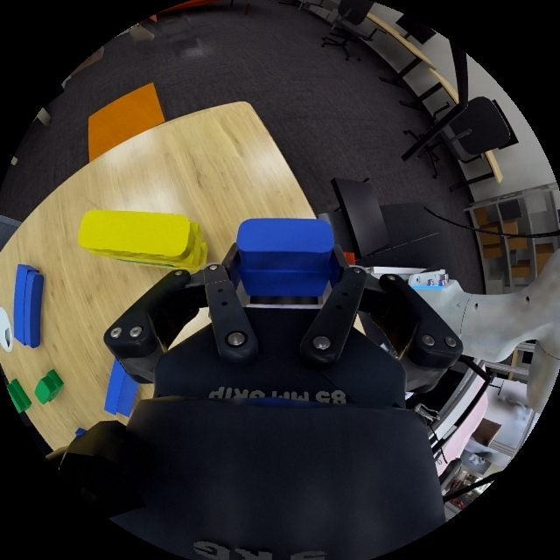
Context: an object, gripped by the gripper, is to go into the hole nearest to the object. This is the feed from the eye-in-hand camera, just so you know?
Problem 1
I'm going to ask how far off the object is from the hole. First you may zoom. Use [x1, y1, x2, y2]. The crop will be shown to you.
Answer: [200, 170, 360, 330]
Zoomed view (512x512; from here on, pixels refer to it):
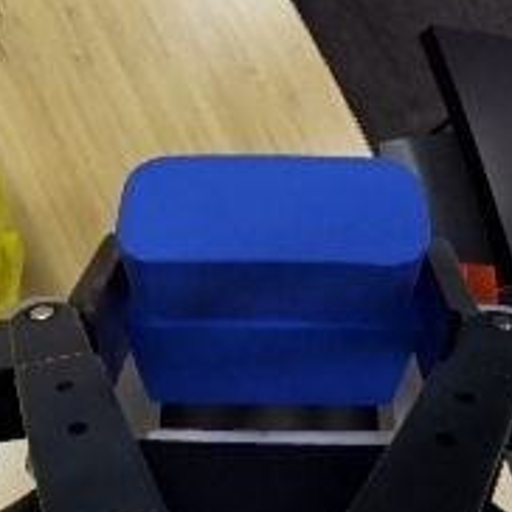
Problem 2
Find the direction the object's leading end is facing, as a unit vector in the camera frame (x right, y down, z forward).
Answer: [0.02, 0.48, 0.88]
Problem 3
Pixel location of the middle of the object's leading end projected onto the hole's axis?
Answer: [271, 362]
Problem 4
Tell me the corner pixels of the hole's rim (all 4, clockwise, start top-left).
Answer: [156, 321], [385, 324], [396, 431], [143, 428]
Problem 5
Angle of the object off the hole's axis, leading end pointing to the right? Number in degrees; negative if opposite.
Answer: 1
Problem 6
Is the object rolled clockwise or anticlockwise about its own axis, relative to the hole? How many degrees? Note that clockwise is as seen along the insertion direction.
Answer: 0°
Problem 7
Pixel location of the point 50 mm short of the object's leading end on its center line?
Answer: [272, 230]
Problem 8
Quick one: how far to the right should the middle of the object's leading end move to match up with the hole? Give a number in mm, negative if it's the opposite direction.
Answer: 0
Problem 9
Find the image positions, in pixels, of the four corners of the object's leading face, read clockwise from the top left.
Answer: [159, 301], [384, 303], [393, 405], [148, 402]
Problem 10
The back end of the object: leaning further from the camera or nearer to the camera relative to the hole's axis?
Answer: Nearer
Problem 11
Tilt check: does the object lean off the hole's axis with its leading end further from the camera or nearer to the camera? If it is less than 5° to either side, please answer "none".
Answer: none
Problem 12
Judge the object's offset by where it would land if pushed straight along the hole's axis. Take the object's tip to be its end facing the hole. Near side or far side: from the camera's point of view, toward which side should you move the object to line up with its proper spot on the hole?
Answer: Near side
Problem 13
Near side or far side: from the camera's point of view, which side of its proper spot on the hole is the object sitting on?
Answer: Far side
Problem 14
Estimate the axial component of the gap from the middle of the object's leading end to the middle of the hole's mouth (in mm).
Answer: 6 mm
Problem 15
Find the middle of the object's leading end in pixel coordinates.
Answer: [271, 350]
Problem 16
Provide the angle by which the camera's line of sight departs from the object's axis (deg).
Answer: 29°
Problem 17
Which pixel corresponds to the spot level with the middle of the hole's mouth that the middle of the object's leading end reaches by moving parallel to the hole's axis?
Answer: [271, 362]
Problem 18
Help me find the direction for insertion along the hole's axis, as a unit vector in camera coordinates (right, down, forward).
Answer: [0.00, 0.53, 0.85]
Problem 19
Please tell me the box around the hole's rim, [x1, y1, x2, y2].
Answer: [143, 321, 396, 431]
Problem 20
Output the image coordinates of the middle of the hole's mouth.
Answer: [270, 374]
